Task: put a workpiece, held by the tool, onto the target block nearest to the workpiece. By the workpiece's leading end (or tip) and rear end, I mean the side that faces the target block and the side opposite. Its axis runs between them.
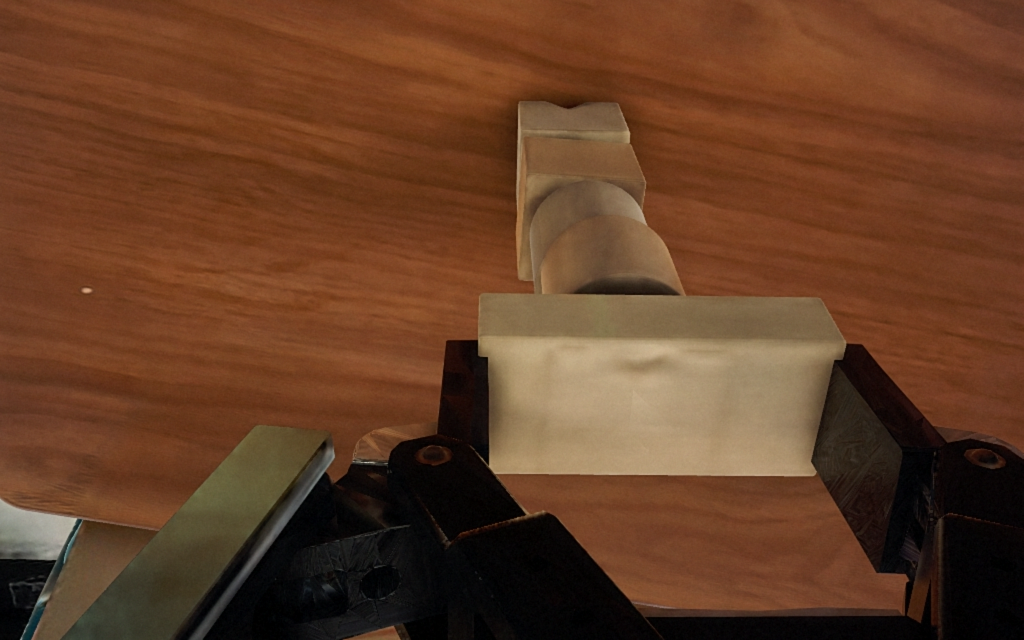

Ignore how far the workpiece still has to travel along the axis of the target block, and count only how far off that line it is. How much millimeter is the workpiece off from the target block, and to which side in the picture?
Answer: 3.0 mm to the right
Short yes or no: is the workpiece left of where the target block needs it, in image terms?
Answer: No
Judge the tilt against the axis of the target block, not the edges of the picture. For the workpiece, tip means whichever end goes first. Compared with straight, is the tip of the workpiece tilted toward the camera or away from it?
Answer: The tip is tilted 3° toward the camera.
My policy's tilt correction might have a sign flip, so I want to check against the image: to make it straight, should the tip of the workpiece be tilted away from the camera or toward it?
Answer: The tip should be tilted away from the camera.
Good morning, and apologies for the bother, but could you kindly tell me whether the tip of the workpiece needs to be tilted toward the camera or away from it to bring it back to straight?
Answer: Away
